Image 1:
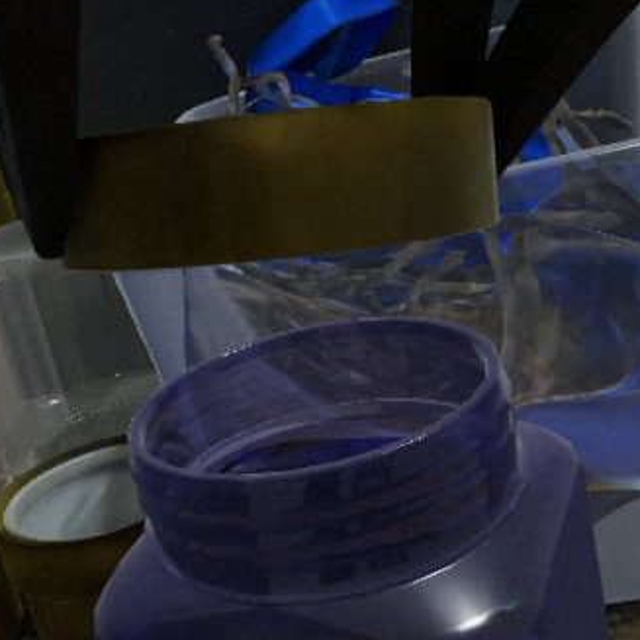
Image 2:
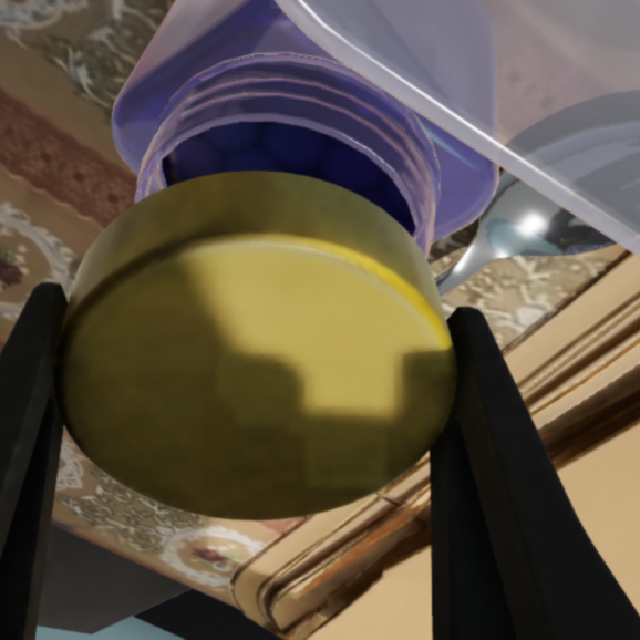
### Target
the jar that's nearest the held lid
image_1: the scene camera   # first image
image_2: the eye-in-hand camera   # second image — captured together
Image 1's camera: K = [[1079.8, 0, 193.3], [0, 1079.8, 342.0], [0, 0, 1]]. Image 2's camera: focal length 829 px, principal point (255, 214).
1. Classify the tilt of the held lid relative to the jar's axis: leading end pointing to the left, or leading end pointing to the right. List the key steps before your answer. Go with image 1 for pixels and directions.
Leading end at (276, 243)
10 mm back along its center line: (268, 167)
If it were straight, that would be at (258, 170)
The difference has a component of 10.4 px to the right
At about 7.71 px/mm, that's 10.4 / 7.71 = 1.3 mm
Its tail end leans asin(1.3 / 10) = 7° that way, so its leading end points to the left
Answer: Left

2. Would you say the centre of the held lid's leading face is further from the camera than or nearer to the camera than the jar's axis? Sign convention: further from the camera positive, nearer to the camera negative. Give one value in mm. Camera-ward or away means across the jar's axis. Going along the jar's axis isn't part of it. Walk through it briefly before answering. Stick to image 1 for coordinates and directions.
Image 1: leading end at (276, 243), jar at (307, 387)
Image 2: leading end at (254, 325), jar at (276, 237)
Let g be the gap along the axis, d the offset away from image 1's camera, and s the offset to the right in image 1
s ≈ 0.3 mm
In image 1 it looks 19.4 mm out along the axis: 0.93 g + 0.38 d = 19.4
In image 2 it looks 14.1 mm out along the axis: 0.69 g - 0.7 d + 0.17 s = 14.1
Solving: g = 20.7 mm, d = 0.4 mm
Answer: 0.4

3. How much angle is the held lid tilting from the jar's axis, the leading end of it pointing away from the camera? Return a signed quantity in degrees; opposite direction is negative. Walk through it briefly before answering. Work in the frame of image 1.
If it were straight, the held lid would be seen about 76° from end-on
It's seen about 87° from end-on
Its tail end leans 87 - 76 = 11° further from the camera, so its leading end points nearer to the camera
Answer: -11
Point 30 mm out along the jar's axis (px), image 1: (258, 177)
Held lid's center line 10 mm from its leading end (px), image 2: (254, 371)
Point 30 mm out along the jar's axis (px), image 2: (239, 372)
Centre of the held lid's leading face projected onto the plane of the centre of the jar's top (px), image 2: (279, 236)
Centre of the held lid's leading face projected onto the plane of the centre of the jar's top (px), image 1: (309, 385)
